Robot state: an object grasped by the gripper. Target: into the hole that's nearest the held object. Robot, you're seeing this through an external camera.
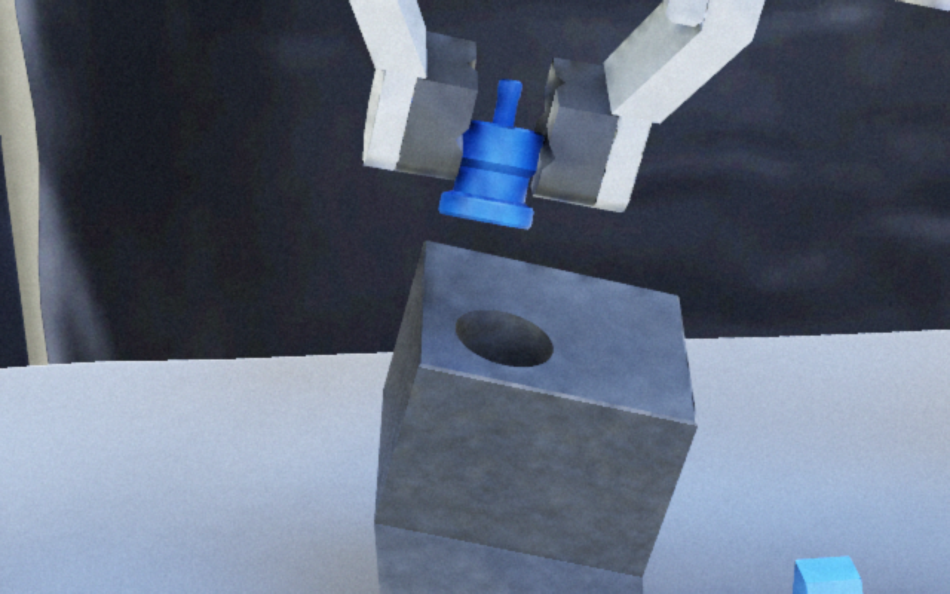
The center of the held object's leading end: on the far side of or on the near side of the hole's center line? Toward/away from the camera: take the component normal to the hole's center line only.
far side
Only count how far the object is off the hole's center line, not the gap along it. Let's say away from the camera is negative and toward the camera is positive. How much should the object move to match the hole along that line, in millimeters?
+4.1 mm
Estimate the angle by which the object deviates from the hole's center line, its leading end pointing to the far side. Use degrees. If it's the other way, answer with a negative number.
-27
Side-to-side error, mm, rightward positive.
-8.3 mm
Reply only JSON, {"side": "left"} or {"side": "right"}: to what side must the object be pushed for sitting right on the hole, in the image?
{"side": "right"}
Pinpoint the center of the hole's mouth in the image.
(504, 338)
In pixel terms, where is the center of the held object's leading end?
(484, 221)
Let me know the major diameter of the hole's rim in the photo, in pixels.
102
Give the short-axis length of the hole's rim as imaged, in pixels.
51
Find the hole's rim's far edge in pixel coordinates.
(511, 313)
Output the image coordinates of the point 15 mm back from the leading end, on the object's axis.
(501, 127)
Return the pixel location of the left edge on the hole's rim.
(455, 323)
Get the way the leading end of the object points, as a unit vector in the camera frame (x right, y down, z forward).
[-0.18, 0.98, 0.05]
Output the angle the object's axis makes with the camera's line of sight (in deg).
89
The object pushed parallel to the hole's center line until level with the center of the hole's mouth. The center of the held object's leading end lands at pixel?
(458, 310)
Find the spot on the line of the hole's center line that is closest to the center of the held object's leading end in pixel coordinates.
(531, 248)
